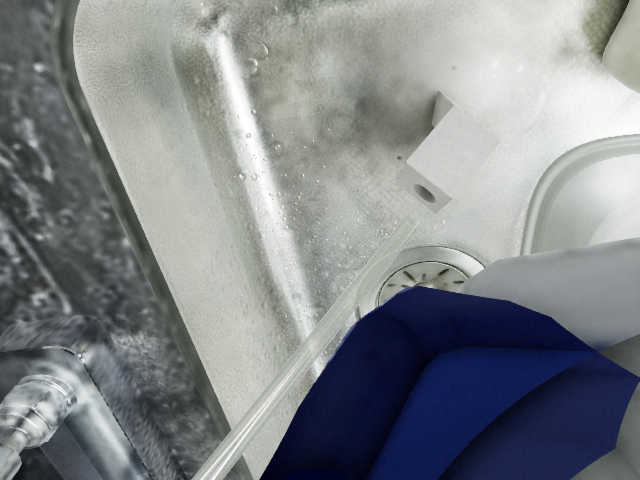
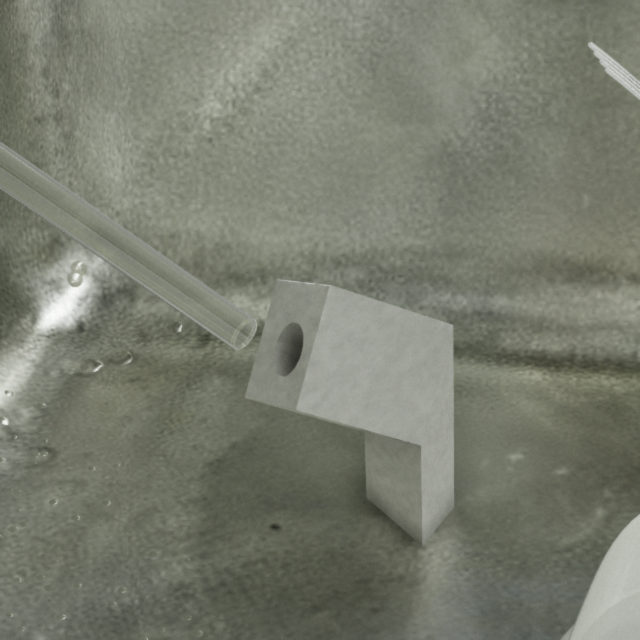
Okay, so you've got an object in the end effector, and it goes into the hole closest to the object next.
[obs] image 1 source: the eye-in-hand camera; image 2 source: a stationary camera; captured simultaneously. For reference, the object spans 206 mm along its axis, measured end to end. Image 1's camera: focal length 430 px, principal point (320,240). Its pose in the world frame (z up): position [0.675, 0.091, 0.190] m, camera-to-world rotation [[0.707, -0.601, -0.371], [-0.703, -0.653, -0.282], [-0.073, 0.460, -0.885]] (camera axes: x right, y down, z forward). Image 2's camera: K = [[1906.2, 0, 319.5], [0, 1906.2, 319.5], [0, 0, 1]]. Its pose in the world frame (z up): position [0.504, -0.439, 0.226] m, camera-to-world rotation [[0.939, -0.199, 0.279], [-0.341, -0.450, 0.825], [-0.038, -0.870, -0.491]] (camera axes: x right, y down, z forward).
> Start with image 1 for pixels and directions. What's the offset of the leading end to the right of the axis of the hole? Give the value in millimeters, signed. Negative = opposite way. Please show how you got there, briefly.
Leading end at (412,221), hole at (424,193)
Gap along the axis ≈ 16.8 mm
Pushed straight in, it lands at (431,199)
Its miss has a component of 9.0 px right
Scale that way ≈ 1.79 px/mm
Offset = 9.0 / 1.79 = 5.0 mm
Answer: 5.0
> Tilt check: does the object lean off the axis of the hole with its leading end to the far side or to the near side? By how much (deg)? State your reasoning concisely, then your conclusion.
If it were straight, the object would be seen about 73° from end-on
It's seen about 57° from end-on
Its rear end leans 73 - 57 = 16° to the near side, so its leading end points to the far side
Answer: Far side, 16°
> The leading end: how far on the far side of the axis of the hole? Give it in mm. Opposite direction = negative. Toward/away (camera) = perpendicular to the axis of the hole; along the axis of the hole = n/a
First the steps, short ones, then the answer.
Image 1: leading end at (412,221), hole at (424,193)
Image 2: leading end at (245,334), hole at (288,349)
Let g be the gap along the axis, d the offset away from image 1's camera, and s the offset to the right in image 1
s ≈ 5.0 mm
In image 1 it looks 15.7 mm out along the axis: 0.94 g + 0.35 d = 15.7
In image 2 it looks -0.4 mm across the axis (down is positive): 1.0 d - 0.06 s = -0.4
Solving: g = 16.7 mm, d = -0.1 mm
Answer: -0.1
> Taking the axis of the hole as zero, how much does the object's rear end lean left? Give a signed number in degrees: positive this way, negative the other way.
-1
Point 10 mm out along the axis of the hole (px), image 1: (413,206)
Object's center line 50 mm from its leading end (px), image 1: (360,286)
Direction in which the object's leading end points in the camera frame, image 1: [0.62, -0.69, 0.39]
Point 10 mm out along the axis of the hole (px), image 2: (257,340)
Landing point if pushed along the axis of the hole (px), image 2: (297,350)
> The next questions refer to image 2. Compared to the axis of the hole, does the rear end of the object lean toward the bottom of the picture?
No
